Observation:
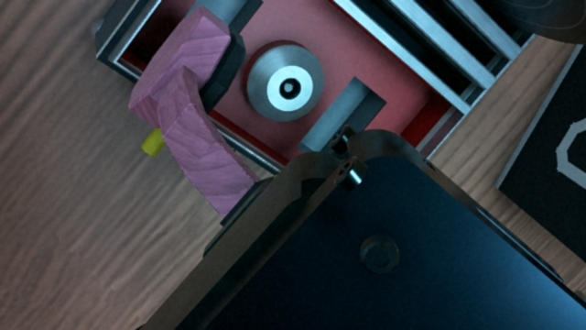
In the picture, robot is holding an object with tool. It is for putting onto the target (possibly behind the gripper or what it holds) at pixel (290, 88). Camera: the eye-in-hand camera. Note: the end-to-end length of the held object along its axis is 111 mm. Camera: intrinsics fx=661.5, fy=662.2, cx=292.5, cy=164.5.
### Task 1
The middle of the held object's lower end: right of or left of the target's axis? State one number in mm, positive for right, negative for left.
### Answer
-16.4

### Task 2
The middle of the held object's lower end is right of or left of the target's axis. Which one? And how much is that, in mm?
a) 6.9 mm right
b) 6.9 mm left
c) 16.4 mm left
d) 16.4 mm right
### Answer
c

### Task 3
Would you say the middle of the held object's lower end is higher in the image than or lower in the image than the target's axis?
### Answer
lower

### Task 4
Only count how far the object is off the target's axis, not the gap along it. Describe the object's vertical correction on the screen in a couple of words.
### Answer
Move it up

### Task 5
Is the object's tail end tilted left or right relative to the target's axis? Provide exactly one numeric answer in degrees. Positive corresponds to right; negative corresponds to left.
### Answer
-8

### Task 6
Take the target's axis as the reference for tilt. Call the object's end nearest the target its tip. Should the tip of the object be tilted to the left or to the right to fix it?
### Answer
The tip should be tilted to the left.

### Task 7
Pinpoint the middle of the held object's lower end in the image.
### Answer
(269, 117)

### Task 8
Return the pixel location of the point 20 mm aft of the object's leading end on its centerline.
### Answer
(275, 135)

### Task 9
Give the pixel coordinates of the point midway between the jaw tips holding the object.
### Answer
(305, 242)

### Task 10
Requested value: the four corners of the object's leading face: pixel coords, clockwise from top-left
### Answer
(182, 19), (375, 168), (344, 201), (150, 60)

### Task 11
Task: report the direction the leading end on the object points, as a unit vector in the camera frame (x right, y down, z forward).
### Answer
[-0.14, -0.42, 0.90]

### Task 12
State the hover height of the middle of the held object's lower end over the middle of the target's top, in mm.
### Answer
26.8 mm

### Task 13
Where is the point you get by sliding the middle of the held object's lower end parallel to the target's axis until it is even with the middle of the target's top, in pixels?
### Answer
(255, 96)

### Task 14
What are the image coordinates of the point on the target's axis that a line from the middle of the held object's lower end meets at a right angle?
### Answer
(306, 108)

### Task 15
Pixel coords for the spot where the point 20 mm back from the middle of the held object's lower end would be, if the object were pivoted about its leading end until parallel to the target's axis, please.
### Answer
(282, 135)
